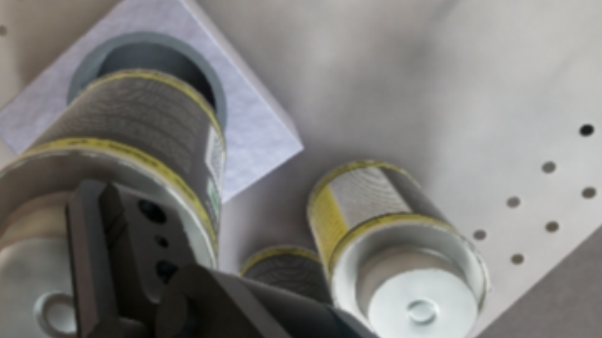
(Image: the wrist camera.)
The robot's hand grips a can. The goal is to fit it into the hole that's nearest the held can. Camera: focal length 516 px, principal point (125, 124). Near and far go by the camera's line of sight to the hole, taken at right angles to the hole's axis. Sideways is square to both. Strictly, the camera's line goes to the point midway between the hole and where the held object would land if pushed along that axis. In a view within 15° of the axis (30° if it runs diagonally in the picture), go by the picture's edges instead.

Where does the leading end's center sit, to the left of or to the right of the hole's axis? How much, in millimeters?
6.6 mm right
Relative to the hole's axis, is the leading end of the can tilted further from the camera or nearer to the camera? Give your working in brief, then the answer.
Leading end at (141, 150)
50 mm back along its center line: (112, 212)
If it were straight, that would be at (114, 204)
The difference has a component of 8.0 px further from the camera
At about 2.95 px/mm, that's 8.0 / 2.95 = 2.7 mm
Its back end leans asin(2.7 / 50) = 3° that way, so its leading end points nearer to the camera
Answer: Nearer
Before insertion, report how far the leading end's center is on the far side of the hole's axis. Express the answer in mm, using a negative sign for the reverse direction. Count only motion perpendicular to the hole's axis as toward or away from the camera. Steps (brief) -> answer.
Leading end at (141, 150), hole at (144, 113)
Gap along the axis ≈ 60.1 mm
Pushed straight in, it lands at (160, 110)
Its miss has a component of 9.8 px nearer to the camera
Scale that way ≈ 1.9 px/mm
Offset = 9.8 / 1.9 = 5.2 mm
Answer: -5.2
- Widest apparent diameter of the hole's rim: 142 px
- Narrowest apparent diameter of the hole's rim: 134 px
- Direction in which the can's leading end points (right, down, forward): [0.21, -0.33, 0.92]
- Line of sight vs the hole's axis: 18°
